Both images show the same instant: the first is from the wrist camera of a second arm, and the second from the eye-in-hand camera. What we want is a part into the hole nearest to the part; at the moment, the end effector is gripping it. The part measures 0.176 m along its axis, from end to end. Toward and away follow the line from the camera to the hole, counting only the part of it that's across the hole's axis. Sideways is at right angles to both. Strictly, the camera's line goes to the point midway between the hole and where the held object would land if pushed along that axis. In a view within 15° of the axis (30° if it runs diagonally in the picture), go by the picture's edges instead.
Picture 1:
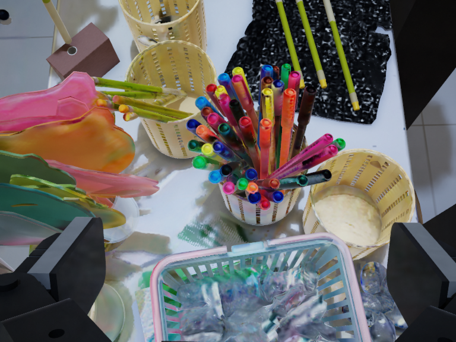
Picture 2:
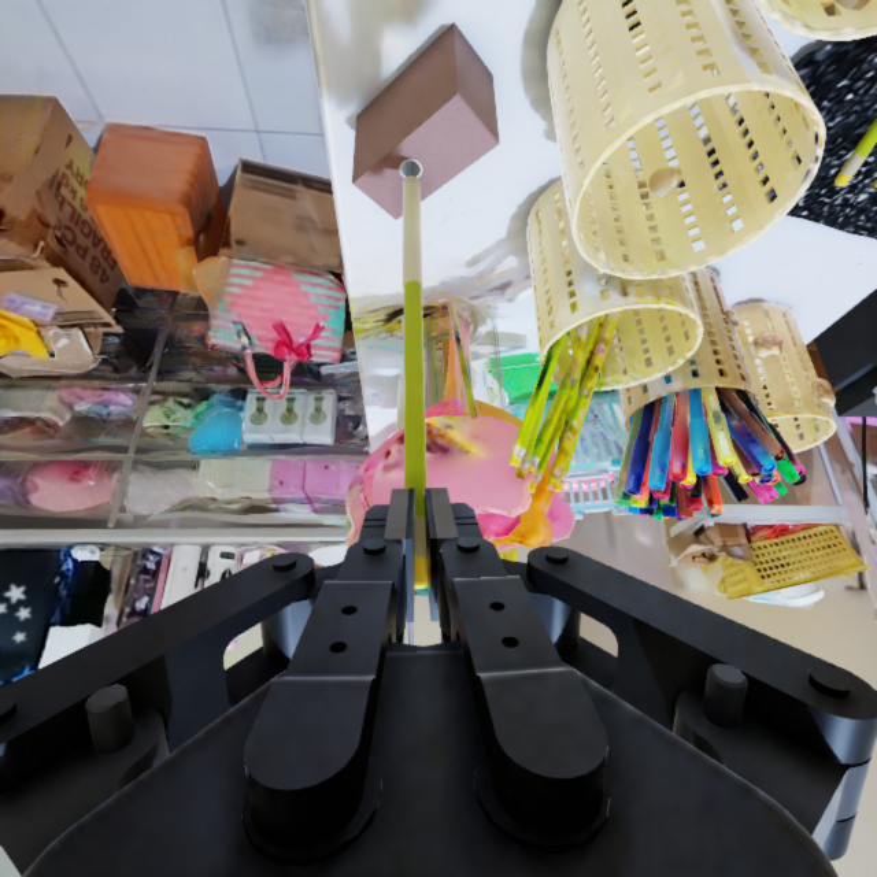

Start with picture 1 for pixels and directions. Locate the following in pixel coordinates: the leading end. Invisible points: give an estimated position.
(68, 42)

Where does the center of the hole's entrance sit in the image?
(72, 50)

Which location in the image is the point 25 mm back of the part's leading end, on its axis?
(60, 26)

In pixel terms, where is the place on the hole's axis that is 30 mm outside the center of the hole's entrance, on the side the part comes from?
(61, 34)

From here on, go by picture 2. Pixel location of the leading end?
(411, 181)

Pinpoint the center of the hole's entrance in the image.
(410, 169)

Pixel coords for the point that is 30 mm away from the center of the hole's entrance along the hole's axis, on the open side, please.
(410, 218)

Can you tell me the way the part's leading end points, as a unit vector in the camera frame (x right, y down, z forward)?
[-0.03, -0.88, 0.47]

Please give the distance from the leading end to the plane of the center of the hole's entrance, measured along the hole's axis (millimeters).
11

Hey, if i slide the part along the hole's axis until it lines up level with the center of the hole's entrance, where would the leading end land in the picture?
(411, 163)

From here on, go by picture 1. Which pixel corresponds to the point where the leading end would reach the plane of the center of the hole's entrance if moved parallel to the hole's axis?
(72, 48)

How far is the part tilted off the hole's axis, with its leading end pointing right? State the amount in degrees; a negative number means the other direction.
-3

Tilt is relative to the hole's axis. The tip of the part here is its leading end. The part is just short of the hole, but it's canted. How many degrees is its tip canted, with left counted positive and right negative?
+3°

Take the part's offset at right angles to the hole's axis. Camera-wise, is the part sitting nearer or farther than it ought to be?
farther

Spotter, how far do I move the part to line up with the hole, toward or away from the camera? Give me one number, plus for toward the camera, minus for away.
+3 mm

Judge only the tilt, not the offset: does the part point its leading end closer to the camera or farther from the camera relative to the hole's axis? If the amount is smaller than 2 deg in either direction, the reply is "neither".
closer

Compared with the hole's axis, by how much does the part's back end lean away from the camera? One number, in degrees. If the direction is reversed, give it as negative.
3
